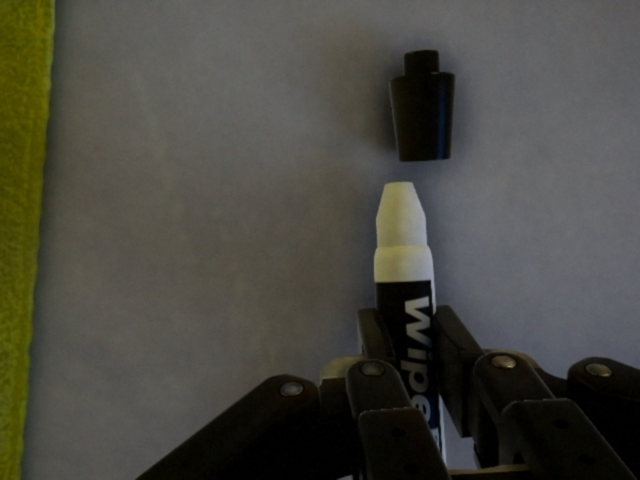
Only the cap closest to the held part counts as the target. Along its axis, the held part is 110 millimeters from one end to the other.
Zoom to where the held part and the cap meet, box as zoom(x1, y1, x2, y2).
zoom(260, 130, 500, 370)
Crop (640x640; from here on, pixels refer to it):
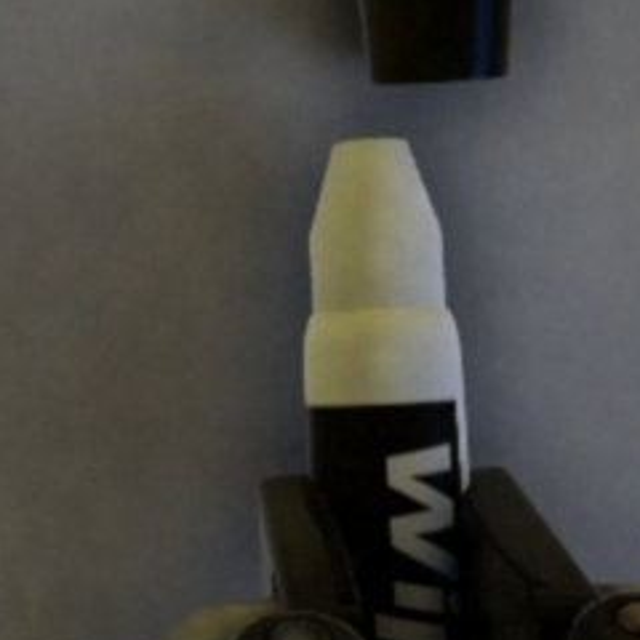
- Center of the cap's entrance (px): (438, 77)
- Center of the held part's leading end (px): (369, 143)
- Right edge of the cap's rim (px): (506, 73)
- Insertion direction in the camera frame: [-0.06, -0.98, -0.16]
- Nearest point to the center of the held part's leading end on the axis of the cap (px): (440, 138)
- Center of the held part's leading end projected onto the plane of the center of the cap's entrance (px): (367, 82)

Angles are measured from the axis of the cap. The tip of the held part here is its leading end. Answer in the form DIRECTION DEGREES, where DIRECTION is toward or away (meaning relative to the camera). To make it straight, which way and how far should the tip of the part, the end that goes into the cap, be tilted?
toward 12.1

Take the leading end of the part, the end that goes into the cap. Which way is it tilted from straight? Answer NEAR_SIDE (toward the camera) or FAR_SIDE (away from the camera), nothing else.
FAR_SIDE

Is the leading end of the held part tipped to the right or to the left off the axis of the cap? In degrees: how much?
1.1° left

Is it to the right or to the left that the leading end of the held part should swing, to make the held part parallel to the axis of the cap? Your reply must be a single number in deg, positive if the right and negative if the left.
1.1

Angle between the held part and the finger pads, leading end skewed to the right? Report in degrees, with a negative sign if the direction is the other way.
0.2
